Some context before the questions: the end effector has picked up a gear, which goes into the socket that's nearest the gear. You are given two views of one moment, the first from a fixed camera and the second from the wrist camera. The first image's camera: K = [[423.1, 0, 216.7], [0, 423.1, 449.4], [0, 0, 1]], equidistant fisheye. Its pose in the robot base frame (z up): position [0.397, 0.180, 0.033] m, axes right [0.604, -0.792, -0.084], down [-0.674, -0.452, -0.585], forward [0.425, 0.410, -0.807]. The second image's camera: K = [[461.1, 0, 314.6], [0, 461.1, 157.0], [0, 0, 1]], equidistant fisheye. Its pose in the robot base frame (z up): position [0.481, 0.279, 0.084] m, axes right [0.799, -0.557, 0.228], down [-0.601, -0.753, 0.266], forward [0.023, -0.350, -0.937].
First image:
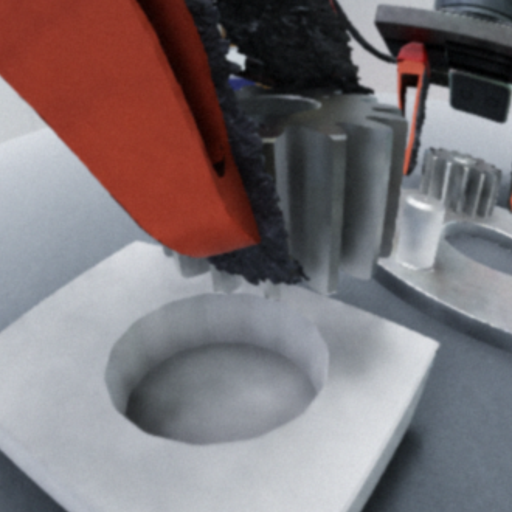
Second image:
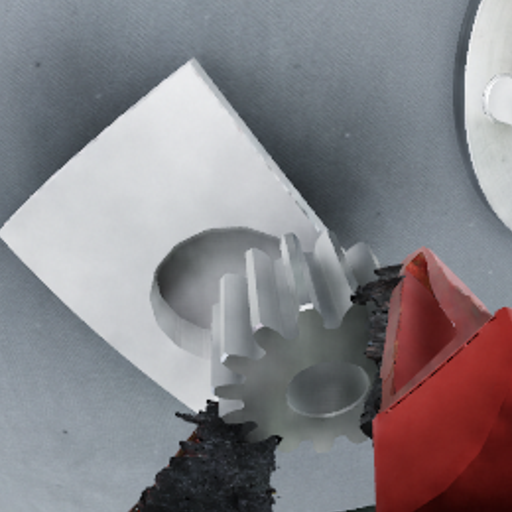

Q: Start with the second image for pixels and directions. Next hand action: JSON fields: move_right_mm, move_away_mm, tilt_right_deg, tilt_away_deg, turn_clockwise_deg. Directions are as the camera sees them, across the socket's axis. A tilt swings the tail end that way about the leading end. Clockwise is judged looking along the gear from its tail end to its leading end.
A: {"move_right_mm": -17.2, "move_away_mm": 5.1, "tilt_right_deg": 4, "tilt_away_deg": -3, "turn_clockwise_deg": 0}
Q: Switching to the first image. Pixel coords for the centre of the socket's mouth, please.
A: (215, 353)
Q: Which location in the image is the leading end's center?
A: (277, 232)
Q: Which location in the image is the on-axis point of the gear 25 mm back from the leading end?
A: (269, 104)
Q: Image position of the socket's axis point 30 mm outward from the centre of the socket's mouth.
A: (197, 206)
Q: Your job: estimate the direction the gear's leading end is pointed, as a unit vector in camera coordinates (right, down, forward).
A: [0.12, 0.52, 0.85]
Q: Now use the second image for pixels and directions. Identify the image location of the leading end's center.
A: (306, 310)
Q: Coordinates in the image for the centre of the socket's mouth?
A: (231, 300)
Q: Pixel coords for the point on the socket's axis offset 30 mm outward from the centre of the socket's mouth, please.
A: (242, 375)
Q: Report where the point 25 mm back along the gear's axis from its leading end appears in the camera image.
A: (327, 390)
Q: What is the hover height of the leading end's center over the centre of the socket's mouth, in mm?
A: 19.1 mm
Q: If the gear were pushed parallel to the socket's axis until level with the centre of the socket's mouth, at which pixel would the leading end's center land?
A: (291, 270)
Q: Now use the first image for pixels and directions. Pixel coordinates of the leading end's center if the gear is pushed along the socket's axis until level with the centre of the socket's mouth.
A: (277, 313)
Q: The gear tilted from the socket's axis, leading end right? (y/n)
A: Yes
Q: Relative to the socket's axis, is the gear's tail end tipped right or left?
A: Left
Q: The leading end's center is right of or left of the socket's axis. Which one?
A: Right
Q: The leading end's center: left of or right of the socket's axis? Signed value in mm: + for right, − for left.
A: +12.9
